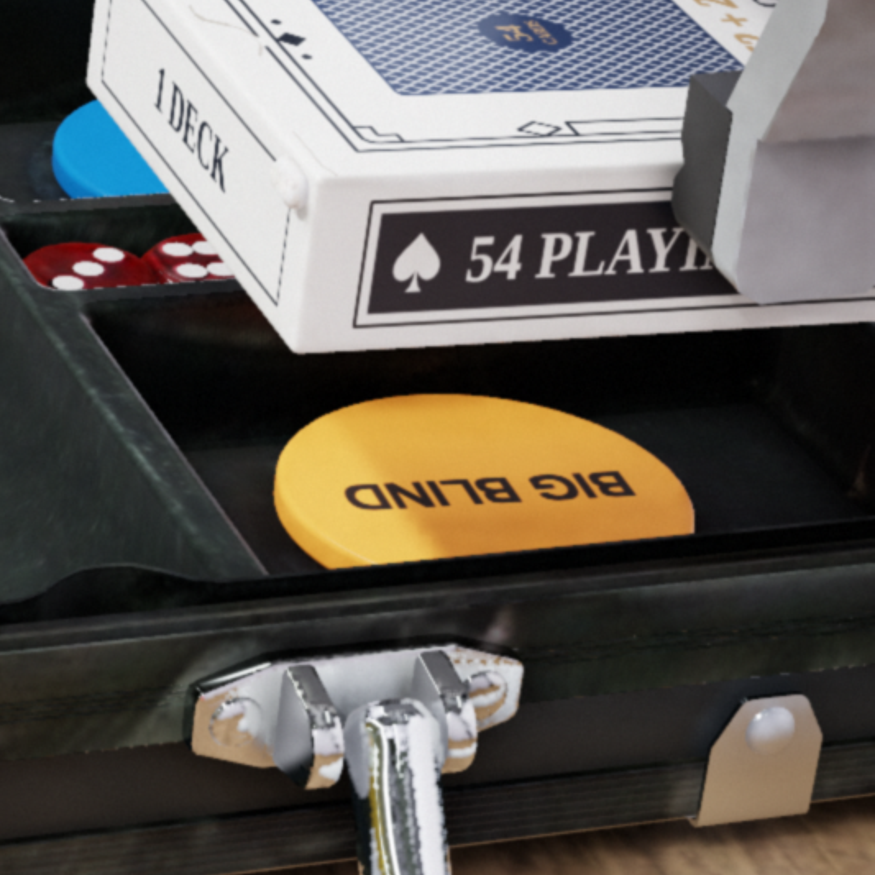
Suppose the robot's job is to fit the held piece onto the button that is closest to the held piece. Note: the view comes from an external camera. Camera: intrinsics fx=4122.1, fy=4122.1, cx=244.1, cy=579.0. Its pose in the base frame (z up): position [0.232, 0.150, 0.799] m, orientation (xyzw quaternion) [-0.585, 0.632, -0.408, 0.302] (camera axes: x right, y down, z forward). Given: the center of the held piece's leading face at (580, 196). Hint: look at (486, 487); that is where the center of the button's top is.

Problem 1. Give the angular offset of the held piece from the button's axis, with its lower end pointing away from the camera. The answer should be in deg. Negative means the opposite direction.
0.3
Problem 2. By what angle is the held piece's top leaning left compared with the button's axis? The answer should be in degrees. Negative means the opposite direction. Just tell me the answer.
-1.4
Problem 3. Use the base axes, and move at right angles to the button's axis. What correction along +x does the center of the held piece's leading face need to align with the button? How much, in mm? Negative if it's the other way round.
24
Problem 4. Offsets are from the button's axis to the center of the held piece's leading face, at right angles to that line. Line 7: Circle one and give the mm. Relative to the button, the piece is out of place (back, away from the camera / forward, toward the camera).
Forward, toward the camera, 23 mm
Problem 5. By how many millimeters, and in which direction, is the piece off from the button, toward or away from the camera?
23 mm toward the camera
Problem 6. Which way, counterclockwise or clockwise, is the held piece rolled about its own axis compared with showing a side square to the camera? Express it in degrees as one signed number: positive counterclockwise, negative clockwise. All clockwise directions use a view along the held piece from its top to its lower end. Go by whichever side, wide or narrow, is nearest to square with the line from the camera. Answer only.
28.2
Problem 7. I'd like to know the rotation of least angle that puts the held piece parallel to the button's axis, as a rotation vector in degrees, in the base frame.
[-1, 1, 0]
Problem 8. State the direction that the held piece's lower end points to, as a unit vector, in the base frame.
[0.01, 0.02, -1.00]
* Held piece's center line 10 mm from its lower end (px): (595, 108)
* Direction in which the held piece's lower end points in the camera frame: [-0.12, 0.86, 0.49]
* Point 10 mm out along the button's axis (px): (497, 410)
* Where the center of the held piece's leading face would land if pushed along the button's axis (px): (522, 589)
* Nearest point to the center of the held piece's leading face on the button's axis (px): (540, 106)
